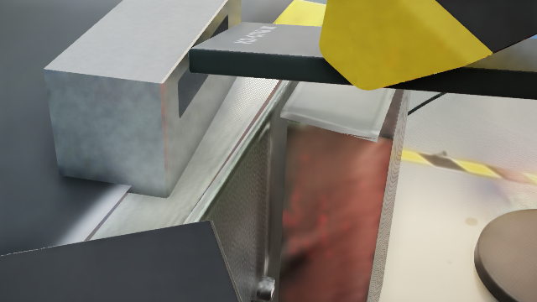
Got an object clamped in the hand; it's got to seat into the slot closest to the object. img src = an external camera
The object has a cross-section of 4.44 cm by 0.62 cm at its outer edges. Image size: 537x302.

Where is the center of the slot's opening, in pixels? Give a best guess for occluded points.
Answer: (205, 61)
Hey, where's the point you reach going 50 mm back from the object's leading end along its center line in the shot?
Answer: (401, 57)
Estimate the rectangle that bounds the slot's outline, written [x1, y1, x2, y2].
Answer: [177, 13, 228, 119]
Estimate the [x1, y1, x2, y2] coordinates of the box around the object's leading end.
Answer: [187, 21, 241, 73]
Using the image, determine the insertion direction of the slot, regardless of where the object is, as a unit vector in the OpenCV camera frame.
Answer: [-0.98, -0.13, 0.16]
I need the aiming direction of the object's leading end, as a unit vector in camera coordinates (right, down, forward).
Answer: [-0.96, -0.10, 0.24]
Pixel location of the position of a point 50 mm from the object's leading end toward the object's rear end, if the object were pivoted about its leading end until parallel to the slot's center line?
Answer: (401, 65)
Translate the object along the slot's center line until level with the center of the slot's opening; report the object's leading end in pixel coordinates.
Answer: (206, 43)
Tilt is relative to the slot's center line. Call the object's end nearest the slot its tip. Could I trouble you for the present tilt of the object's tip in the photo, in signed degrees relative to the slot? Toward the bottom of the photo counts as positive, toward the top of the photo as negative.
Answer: +2°
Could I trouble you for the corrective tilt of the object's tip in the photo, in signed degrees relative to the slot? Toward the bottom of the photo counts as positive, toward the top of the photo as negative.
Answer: -2°
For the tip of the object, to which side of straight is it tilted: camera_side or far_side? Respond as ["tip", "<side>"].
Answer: ["tip", "far_side"]
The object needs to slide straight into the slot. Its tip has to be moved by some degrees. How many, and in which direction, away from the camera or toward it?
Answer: 5 degrees, toward the camera.
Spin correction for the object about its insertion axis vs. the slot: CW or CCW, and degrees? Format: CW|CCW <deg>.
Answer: CCW 12
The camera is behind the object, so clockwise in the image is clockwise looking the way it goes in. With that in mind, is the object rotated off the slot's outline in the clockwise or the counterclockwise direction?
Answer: It's rotated off in the clockwise direction.
